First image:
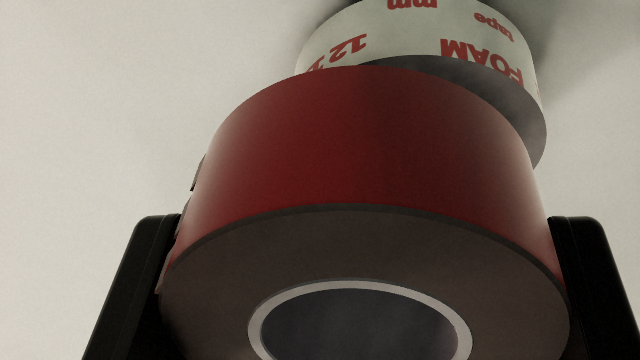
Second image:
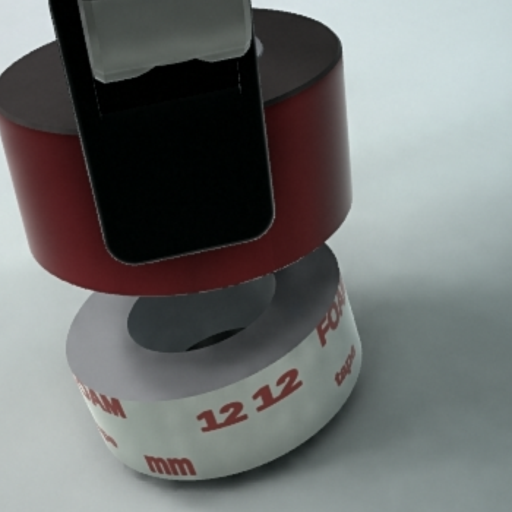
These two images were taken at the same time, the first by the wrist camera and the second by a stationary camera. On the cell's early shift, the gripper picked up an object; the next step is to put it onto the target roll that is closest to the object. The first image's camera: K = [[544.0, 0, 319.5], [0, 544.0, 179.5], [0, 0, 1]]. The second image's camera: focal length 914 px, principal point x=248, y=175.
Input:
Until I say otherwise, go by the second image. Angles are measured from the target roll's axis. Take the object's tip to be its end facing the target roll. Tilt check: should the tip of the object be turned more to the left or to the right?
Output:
right
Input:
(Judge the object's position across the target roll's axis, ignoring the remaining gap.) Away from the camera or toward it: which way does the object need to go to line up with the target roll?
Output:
toward
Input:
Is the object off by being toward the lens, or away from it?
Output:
Away from the lens, 8 mm.
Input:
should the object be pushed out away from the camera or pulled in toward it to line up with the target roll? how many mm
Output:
pulled in toward the camera, 8 mm
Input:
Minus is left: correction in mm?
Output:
-4 mm
